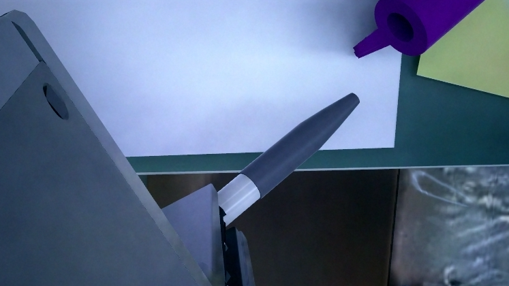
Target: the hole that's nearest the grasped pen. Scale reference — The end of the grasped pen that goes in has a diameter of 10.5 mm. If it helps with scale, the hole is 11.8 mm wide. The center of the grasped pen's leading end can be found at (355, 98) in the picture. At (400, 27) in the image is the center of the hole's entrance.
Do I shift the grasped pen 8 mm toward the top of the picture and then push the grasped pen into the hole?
Not yet. Swing the grasped pen's tail end 4° away from the viewer, pivoting on its leading end. Then make that move, and guide it straight in.

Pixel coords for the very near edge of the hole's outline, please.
(407, 20)

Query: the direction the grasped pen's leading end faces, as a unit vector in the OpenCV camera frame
[0.74, -0.61, 0.29]

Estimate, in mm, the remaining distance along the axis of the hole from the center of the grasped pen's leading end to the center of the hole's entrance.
30 mm

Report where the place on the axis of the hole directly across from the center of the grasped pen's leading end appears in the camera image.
(339, 78)

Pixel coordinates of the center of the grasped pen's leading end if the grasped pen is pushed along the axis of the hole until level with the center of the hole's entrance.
(415, 46)

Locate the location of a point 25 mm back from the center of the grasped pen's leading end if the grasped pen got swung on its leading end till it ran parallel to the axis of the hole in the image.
(302, 143)
